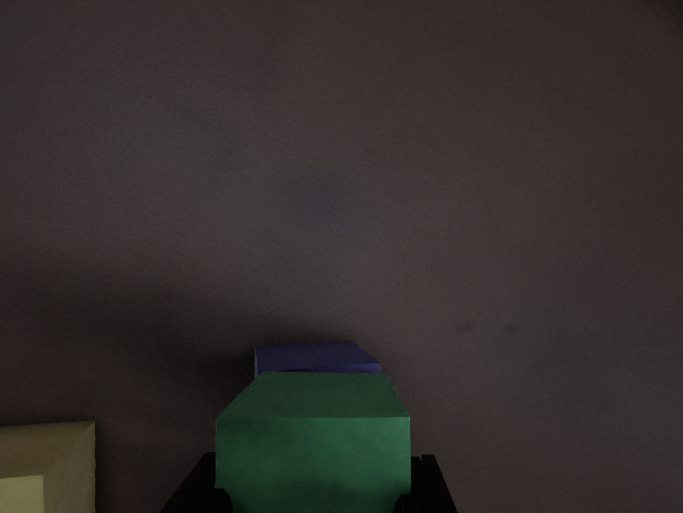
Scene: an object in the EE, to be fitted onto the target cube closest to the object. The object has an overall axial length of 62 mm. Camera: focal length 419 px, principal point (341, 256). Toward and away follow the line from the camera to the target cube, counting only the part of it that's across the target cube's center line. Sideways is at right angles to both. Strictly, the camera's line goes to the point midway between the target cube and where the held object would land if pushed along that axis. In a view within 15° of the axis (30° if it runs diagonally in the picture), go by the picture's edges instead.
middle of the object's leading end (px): (323, 437)
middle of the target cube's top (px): (321, 430)
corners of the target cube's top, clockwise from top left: (256, 370), (381, 362), (382, 486), (257, 502)
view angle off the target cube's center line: 24 degrees
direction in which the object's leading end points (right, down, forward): [0.01, 0.04, 1.00]
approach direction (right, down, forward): [-0.22, 0.01, 0.97]
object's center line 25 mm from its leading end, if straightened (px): (335, 463)
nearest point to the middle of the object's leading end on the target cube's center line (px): (325, 438)
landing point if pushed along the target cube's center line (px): (320, 429)

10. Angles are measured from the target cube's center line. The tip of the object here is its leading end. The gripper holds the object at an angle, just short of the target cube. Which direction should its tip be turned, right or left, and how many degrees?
Left, 12 degrees

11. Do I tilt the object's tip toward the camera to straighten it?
Yes.

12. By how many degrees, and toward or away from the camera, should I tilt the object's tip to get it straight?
7 degrees, toward the camera.

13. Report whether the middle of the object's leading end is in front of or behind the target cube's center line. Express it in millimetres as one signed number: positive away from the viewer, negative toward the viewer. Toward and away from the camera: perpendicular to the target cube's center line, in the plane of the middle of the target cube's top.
-1

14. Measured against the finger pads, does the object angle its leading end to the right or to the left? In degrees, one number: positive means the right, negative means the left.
0
